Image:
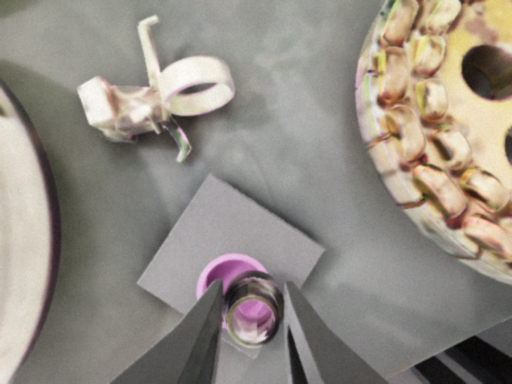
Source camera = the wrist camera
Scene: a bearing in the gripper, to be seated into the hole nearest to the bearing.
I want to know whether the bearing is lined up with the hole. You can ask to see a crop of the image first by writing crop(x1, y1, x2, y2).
crop(160, 190, 320, 350)
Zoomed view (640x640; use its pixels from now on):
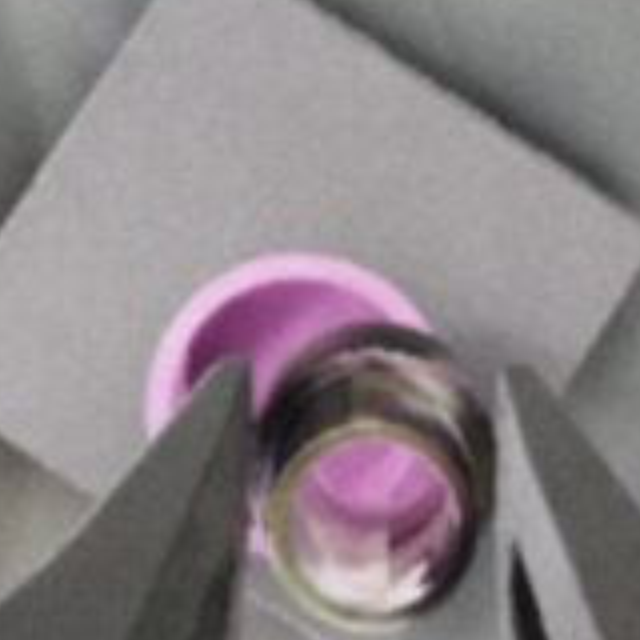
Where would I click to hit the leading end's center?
[373, 437]
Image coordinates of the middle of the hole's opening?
[298, 405]
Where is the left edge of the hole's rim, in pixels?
[169, 400]
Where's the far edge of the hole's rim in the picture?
[291, 534]
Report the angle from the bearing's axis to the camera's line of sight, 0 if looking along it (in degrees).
22
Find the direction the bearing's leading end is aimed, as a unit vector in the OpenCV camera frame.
[0.00, -0.01, 1.00]
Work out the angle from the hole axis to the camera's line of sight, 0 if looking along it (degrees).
19
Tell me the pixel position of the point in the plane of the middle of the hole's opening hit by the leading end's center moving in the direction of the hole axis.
[371, 390]
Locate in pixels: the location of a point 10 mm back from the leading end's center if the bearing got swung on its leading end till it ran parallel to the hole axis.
[375, 478]
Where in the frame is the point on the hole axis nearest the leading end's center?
[290, 455]
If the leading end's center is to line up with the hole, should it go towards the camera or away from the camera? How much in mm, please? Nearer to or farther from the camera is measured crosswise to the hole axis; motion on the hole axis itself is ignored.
2 mm away
